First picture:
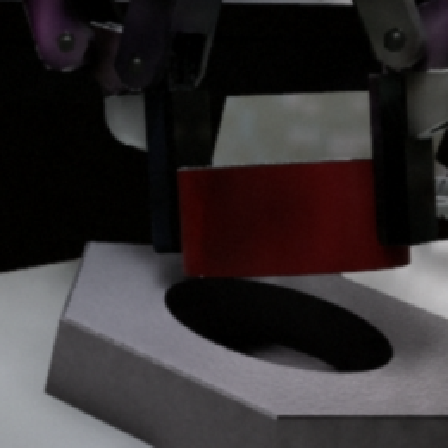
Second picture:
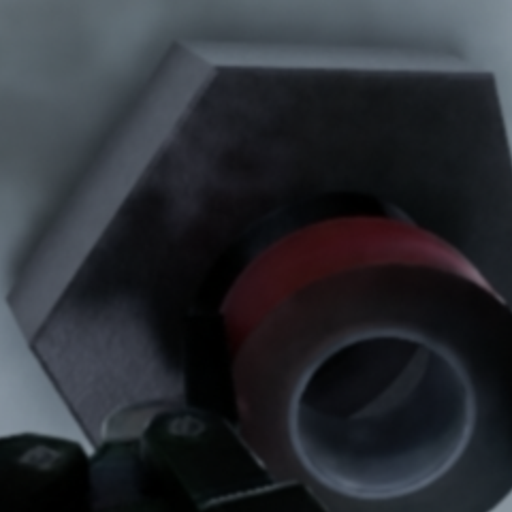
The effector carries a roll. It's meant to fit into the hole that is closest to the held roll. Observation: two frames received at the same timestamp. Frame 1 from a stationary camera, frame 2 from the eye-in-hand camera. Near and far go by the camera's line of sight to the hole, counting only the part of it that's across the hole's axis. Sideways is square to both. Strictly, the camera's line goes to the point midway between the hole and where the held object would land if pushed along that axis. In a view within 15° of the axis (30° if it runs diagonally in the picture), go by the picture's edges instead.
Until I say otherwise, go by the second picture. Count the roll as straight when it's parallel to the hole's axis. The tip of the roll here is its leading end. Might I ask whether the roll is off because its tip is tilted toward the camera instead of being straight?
No
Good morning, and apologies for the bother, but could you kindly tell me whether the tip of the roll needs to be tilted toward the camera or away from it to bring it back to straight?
Toward
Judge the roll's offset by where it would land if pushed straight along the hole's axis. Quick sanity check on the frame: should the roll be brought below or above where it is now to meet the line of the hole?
Below
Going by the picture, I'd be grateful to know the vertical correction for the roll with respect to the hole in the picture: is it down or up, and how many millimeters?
Down, 1.1 mm
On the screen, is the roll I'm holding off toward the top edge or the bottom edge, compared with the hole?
top
